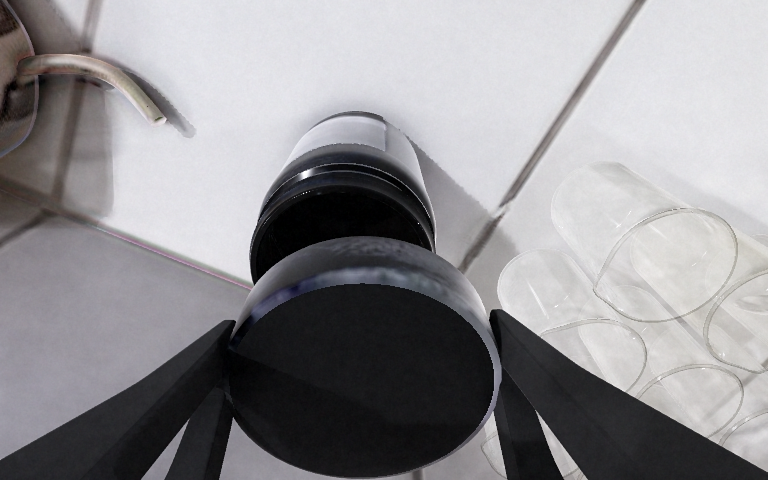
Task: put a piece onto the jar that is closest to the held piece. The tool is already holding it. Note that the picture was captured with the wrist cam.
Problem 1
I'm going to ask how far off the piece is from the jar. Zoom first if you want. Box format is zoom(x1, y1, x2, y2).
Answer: zoom(120, 10, 590, 480)
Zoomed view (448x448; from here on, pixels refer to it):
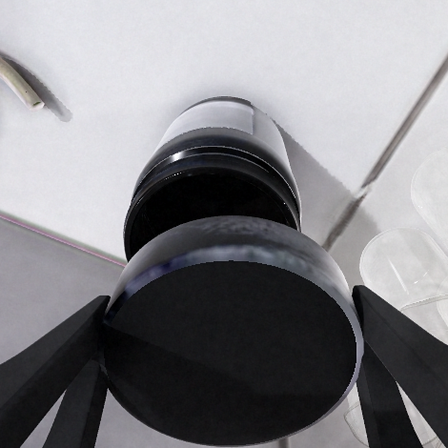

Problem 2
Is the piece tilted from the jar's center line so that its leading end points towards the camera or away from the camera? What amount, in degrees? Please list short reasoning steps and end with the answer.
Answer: Leading end at (232, 318)
10 mm back along its center line: (231, 345)
If it were straight, that would be at (231, 344)
The difference has a component of 0.8 px away from the camera
At about 3.02 px/mm, that's 0.8 / 3.02 = 0.3 mm
Its back end leans asin(0.3 / 10) = 2° that way, so its leading end points towards the camera
=> Towards, 2°

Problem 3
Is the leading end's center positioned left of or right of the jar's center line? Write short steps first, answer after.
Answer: Leading end at (232, 318), jar at (212, 250)
Gap along the axis ≈ 28.4 mm
Pushed straight on, it lands at (234, 263)
Its miss has a component of 23.8 px right
Scale that way ≈ 3.04 px/mm
Offset = 23.8 / 3.04 = 7.8 mm
=> Right

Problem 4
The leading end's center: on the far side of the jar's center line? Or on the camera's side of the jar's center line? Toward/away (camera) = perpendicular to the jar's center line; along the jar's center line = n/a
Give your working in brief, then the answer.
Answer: Leading end at (232, 318), jar at (212, 250)
Gap along the axis ≈ 28.4 mm
Pushed straight on, it lands at (234, 263)
Its miss has a component of 11.7 px away from the camera
Scale that way ≈ 2.6 px/mm
Offset = 11.7 / 2.6 = 4.5 mm
=> Far side
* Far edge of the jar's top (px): (207, 320)
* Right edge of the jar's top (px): (299, 257)
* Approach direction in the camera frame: [-0.01, -0.44, 0.90]
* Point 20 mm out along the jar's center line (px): (207, 285)
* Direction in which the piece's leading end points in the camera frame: [-0.02, -0.47, 0.88]
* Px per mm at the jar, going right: 3.1
